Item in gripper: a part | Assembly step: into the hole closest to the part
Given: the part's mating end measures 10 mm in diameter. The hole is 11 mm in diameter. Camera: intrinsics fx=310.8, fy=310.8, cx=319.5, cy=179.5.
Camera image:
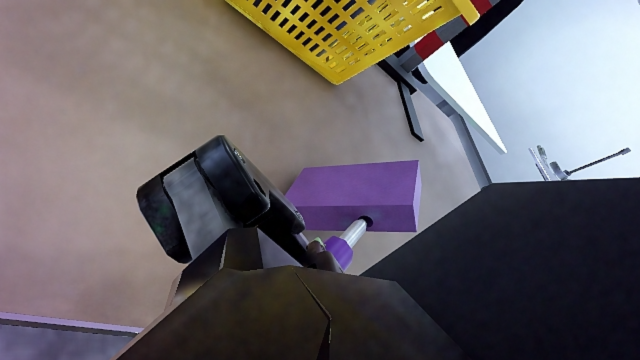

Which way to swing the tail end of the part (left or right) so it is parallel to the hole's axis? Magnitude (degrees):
14° right
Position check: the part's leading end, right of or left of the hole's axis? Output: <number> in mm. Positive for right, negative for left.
-1.6
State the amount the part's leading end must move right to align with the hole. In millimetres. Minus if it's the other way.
1.6
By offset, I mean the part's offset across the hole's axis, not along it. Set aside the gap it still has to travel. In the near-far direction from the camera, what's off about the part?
It's too near the camera.
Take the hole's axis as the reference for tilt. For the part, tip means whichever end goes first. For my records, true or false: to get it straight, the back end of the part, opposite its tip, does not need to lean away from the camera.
False
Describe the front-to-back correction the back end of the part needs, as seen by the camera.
Leaning away from the camera
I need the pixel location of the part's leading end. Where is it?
[362, 223]
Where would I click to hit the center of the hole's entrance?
[365, 221]
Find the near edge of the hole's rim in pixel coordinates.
[367, 216]
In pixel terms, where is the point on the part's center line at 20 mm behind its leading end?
[350, 237]
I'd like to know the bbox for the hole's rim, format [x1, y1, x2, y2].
[357, 215, 373, 227]
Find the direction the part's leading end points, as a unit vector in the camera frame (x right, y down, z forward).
[0.51, -0.34, 0.79]
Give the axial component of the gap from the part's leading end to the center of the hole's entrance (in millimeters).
6.0
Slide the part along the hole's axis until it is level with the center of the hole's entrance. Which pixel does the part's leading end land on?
[364, 217]
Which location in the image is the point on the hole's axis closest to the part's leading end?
[363, 227]
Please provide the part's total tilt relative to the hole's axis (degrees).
16
